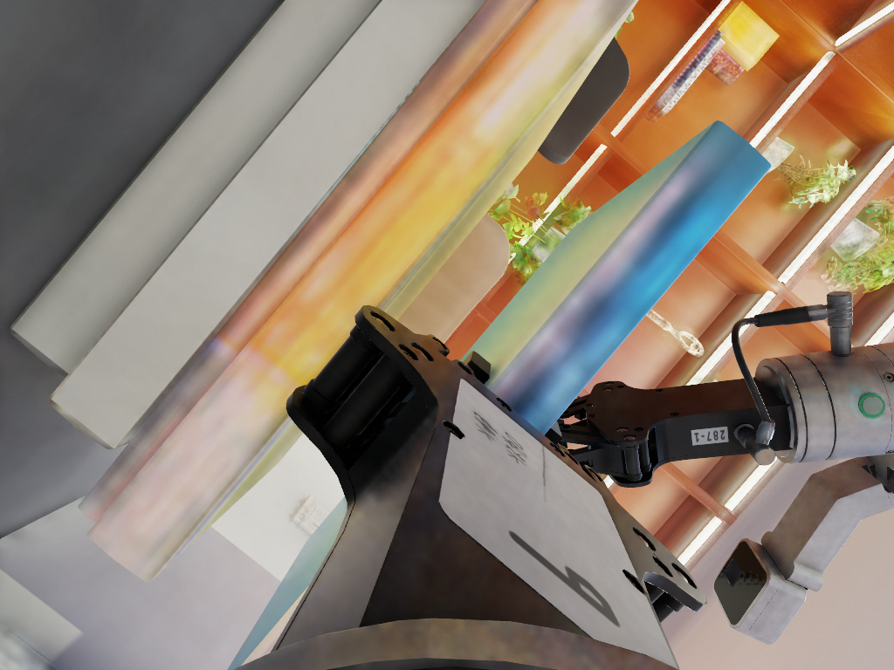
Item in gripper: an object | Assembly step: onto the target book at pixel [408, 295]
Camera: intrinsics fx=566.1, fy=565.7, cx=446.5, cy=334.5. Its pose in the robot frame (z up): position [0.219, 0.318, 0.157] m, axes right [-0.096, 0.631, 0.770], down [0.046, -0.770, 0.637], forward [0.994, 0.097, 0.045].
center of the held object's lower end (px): [441, 402]
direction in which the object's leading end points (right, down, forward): [-0.76, -0.65, -0.02]
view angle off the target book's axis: 87°
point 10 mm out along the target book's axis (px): [427, 311]
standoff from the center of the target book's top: 38.4 mm
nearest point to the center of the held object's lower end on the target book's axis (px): [482, 356]
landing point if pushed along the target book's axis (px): [369, 344]
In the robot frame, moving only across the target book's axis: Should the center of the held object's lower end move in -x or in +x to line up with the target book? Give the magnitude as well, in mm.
Can't tell exactly from this view: probably between 17.0 mm -x and 2.0 mm -x. I'd look again from closer, or from another side.
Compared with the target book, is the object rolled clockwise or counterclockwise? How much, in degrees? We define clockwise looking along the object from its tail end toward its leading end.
counterclockwise, 3°
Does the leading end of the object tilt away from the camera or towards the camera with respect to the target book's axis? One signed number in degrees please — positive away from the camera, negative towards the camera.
1
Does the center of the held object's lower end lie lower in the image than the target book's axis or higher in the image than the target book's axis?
lower
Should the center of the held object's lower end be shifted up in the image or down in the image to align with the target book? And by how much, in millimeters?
up, 25.3 mm
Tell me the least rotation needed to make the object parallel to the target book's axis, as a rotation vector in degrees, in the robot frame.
[-1, 1, 0]
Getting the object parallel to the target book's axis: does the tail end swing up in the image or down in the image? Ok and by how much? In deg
up, 1°
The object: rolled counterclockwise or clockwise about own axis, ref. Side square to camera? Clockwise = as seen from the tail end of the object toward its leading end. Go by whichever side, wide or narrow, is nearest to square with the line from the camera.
counterclockwise
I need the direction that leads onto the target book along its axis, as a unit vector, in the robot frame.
[0.00, 0.00, -1.00]
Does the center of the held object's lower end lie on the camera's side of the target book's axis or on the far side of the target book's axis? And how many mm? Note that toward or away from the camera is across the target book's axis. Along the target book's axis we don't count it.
Hard to tell from this view: somewhere between 0.0 mm and 22.0 mm to the far side. A closer look or another angle would help.
